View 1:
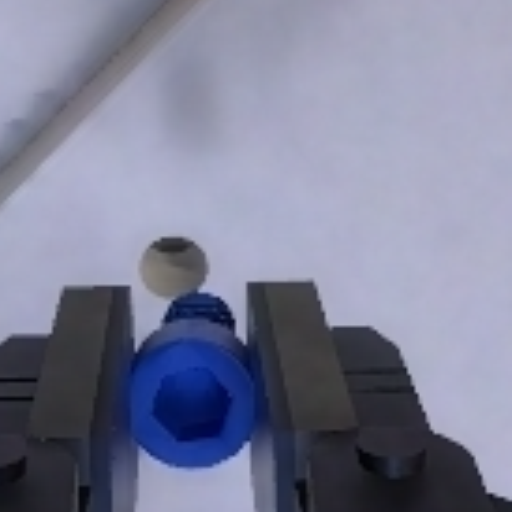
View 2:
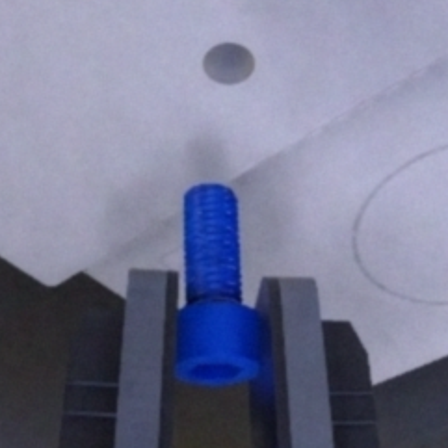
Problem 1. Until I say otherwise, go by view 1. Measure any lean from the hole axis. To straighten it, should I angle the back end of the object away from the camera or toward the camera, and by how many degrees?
Away from the camera, 13 degrees
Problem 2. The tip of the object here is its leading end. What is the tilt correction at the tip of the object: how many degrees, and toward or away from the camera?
13° toward the camera
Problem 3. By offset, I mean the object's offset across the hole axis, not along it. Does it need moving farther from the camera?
Yes.
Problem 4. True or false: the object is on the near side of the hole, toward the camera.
True
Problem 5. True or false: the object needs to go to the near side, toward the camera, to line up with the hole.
False
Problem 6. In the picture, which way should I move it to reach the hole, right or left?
left
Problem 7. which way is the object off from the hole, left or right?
right
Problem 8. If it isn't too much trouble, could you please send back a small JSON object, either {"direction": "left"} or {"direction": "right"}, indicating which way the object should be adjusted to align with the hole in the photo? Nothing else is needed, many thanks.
{"direction": "left"}
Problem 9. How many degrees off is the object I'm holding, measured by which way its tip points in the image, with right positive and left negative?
3°
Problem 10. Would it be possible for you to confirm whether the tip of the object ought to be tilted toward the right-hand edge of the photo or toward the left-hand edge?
It ought to be tilted toward the left-hand edge.
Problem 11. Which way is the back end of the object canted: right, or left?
It's canted left.
